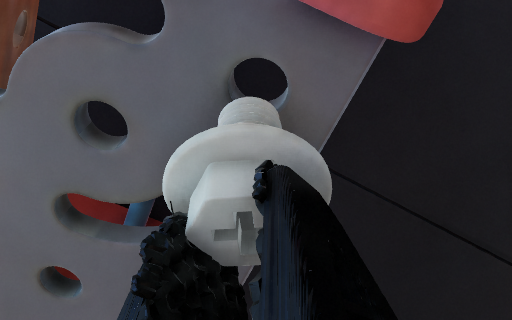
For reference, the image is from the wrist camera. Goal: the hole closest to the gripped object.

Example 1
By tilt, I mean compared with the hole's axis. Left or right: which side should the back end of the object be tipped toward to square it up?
Left

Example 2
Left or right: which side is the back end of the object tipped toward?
Right

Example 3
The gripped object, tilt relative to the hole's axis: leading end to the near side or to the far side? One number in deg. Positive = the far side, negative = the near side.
-10

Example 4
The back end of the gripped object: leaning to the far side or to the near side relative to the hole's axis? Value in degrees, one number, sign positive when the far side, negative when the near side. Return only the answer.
10

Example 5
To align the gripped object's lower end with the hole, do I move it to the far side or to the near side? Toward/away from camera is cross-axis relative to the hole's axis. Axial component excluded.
near side

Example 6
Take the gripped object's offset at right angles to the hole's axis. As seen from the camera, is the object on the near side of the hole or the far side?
far
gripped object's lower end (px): (250, 116)
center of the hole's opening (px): (257, 87)
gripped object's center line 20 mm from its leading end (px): (248, 174)
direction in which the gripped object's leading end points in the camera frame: [0.01, -0.68, 0.73]
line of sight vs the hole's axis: 23 degrees
